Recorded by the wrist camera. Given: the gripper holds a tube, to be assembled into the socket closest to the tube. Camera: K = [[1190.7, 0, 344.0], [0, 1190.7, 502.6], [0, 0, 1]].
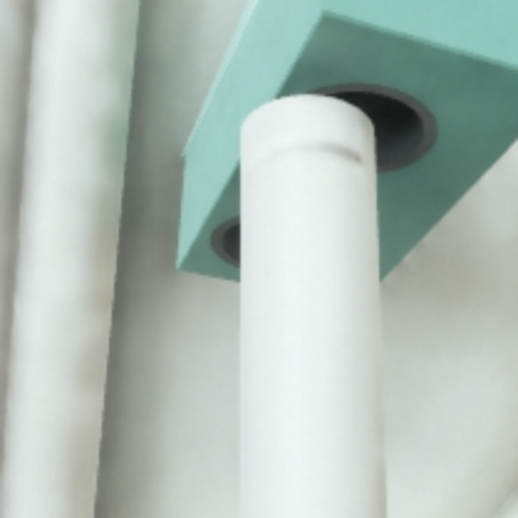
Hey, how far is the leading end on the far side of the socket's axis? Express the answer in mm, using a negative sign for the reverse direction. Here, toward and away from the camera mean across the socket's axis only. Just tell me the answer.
-7.5
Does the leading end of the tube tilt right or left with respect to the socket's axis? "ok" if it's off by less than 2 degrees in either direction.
Left
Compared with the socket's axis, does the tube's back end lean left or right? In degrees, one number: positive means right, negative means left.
3.3
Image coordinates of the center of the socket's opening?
[358, 131]
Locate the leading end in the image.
[307, 134]
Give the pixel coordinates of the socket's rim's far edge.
[355, 167]
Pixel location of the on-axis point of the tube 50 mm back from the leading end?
[310, 343]
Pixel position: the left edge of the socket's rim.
[292, 128]
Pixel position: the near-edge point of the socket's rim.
[361, 91]
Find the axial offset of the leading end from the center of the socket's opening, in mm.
6.2 mm
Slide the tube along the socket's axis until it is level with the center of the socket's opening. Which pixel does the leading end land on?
[308, 109]
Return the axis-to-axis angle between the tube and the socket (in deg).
3.3 degrees
